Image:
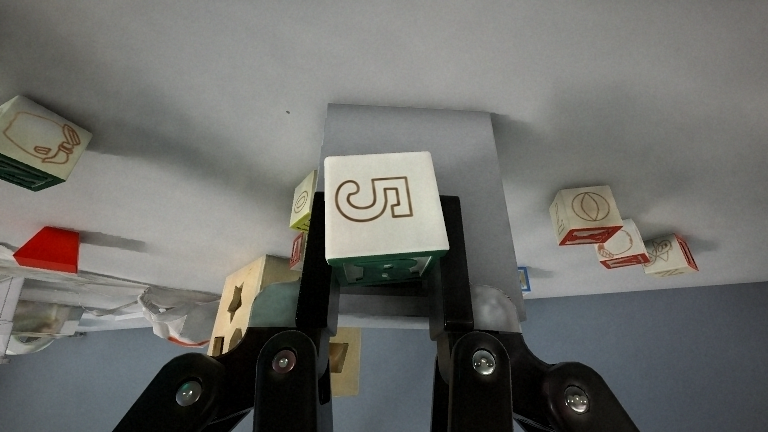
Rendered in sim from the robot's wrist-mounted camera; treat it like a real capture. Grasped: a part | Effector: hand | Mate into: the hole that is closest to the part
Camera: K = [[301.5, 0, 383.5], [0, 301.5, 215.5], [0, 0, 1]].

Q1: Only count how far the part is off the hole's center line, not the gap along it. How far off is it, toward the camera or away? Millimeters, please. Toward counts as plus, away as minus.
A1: +1.0 mm
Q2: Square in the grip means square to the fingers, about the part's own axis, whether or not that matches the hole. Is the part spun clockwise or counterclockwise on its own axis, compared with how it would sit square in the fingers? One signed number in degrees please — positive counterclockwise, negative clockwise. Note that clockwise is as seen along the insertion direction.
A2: +7
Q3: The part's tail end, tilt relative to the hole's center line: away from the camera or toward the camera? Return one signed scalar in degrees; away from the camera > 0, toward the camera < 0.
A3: -1
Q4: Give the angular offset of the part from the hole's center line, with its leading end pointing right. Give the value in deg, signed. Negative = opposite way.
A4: +1
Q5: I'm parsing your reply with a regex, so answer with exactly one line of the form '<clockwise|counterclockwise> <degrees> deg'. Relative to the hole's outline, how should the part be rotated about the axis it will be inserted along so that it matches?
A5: clockwise 7 deg
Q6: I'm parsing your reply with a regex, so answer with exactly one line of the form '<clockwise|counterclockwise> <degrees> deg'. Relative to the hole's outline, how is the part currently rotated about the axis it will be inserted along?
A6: counterclockwise 7 deg
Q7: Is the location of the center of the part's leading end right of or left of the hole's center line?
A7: left
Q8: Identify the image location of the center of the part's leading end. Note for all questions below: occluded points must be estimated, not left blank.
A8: (380,241)
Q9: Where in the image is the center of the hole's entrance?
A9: (384,244)
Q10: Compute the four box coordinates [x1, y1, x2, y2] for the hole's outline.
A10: [338, 205, 428, 288]
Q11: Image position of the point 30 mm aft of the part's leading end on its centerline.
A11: (382,199)
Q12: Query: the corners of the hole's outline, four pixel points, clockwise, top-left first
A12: (345,205), (425,209), (428,288), (338,285)
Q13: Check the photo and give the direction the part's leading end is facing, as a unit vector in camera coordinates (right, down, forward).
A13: [-0.03, 0.44, 0.90]
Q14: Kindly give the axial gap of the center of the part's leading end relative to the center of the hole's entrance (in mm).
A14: 5.3 mm
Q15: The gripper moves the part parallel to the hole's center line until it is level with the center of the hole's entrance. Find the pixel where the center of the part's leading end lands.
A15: (379,246)
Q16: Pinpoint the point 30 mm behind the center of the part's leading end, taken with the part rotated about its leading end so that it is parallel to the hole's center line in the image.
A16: (384,199)
